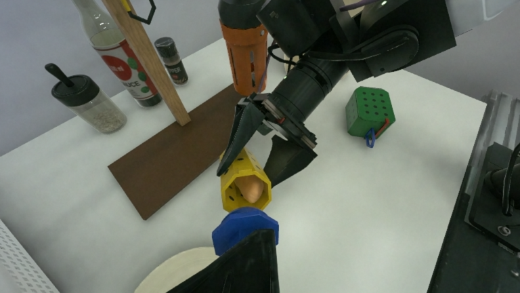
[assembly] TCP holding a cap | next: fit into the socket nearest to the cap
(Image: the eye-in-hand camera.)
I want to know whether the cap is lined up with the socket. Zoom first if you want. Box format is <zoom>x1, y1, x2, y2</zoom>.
<zoom>190, 120, 320, 250</zoom>
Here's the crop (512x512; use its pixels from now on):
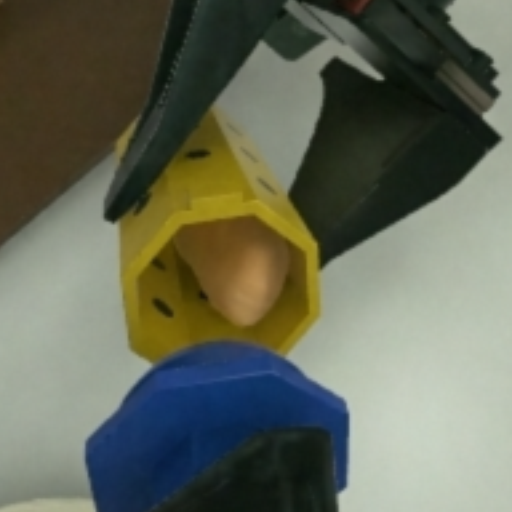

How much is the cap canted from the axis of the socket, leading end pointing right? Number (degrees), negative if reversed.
5

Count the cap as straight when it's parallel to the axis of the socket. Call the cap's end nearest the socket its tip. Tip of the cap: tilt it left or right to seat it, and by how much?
Left by 5°

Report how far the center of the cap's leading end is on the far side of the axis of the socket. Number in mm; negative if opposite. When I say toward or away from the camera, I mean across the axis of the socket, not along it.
5.7

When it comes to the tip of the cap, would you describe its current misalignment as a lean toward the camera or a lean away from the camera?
Toward

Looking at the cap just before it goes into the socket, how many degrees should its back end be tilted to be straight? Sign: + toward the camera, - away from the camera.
+10°
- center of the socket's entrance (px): [224, 297]
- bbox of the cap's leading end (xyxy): [122, 336, 305, 469]
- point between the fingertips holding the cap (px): [244, 486]
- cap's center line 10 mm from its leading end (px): [221, 449]
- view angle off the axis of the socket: 31°
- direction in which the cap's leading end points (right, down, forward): [-0.17, -0.43, 0.89]
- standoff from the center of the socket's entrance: 28.0 mm
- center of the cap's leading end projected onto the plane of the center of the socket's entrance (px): [199, 327]
